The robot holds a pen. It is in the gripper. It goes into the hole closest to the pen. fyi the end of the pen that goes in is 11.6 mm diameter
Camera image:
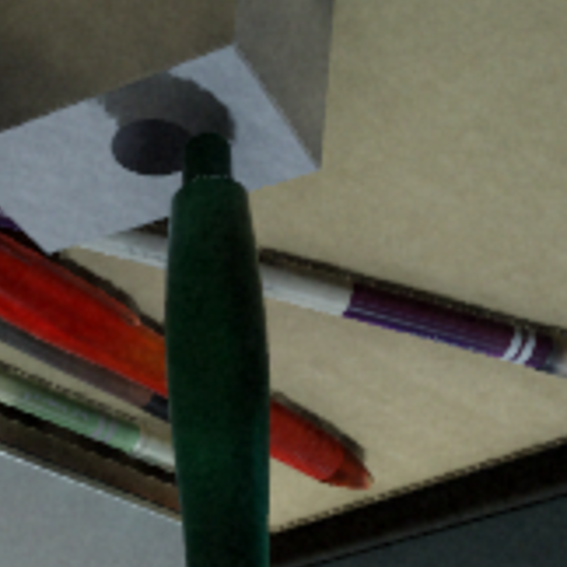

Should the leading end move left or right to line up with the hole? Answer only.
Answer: left
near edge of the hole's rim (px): [155, 119]
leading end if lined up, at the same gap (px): [152, 156]
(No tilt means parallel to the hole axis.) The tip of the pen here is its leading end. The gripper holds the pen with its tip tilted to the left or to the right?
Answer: The tip is tilted to the left.
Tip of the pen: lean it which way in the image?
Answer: Right
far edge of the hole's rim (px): [151, 176]
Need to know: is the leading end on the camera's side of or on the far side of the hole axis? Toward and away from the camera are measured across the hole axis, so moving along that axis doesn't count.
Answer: camera's side
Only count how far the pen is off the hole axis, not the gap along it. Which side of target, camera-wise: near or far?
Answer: Near.
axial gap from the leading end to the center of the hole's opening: 1.3 mm
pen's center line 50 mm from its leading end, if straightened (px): [174, 478]
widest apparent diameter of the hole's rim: 87 px
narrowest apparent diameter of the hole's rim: 57 px
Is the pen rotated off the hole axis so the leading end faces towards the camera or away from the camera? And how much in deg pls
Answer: away, 5°
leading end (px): [206, 145]
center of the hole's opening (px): [153, 148]
